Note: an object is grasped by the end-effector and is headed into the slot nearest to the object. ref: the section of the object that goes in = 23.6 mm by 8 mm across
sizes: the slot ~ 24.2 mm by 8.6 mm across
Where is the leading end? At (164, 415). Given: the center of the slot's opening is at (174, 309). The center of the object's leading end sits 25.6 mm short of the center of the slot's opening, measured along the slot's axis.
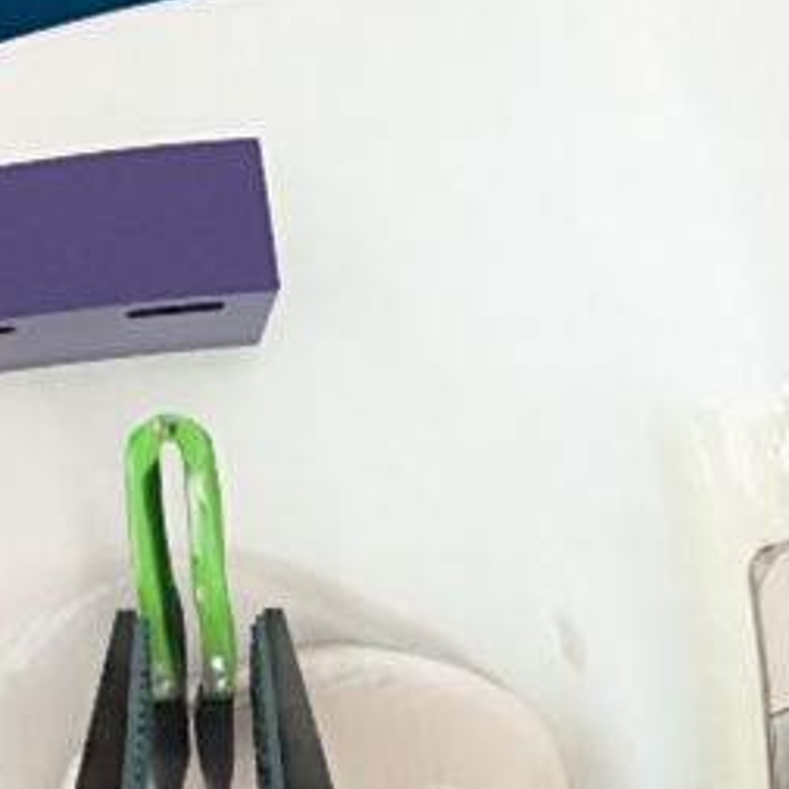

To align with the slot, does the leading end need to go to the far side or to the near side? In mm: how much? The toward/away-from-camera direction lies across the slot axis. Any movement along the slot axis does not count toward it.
Hard to tell from this view: somewhere between 11.0 mm to the near side and 1.0 mm to the far side. A closer look or another angle would help.
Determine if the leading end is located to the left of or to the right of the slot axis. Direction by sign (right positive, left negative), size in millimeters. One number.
-5.1
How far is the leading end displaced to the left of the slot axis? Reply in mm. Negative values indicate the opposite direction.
5.1
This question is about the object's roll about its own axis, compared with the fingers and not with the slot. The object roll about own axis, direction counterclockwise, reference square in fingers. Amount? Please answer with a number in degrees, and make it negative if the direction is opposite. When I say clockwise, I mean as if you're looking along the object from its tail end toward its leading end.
-2
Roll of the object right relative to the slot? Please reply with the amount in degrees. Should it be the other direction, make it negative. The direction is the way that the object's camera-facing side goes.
2
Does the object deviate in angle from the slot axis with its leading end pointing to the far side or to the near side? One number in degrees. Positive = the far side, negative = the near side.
0
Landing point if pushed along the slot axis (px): (154, 314)
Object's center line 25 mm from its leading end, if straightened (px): (174, 517)
